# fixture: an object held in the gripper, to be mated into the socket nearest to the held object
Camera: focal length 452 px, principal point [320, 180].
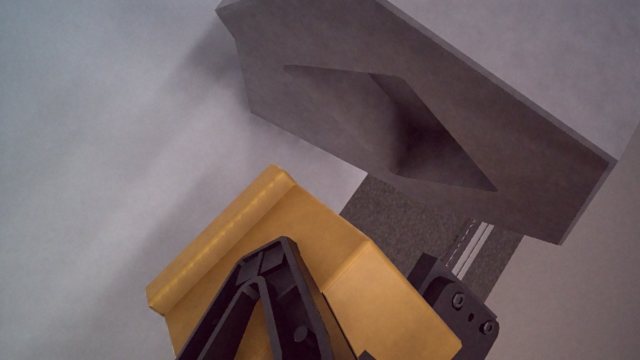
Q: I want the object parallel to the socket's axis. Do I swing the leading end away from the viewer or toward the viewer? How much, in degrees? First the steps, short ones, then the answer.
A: If it were straight, the object would be seen about 85° from end-on
It's seen about 86° from end-on
Its rear end leans 86 - 85 = 1° away from the viewer, so its leading end points toward the viewer
=> 1° away
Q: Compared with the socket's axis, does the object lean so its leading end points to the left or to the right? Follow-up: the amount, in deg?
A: 12° right
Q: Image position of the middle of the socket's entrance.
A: [390, 132]
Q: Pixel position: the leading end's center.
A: [369, 253]
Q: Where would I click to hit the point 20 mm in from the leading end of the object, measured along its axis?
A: [313, 312]
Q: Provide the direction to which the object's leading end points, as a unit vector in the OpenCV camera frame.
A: [0.70, -0.71, 0.12]
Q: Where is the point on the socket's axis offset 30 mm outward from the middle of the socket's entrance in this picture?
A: [330, 226]
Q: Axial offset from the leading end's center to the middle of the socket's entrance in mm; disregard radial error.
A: 30.6 mm
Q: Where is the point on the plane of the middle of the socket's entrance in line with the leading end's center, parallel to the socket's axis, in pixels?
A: [429, 154]
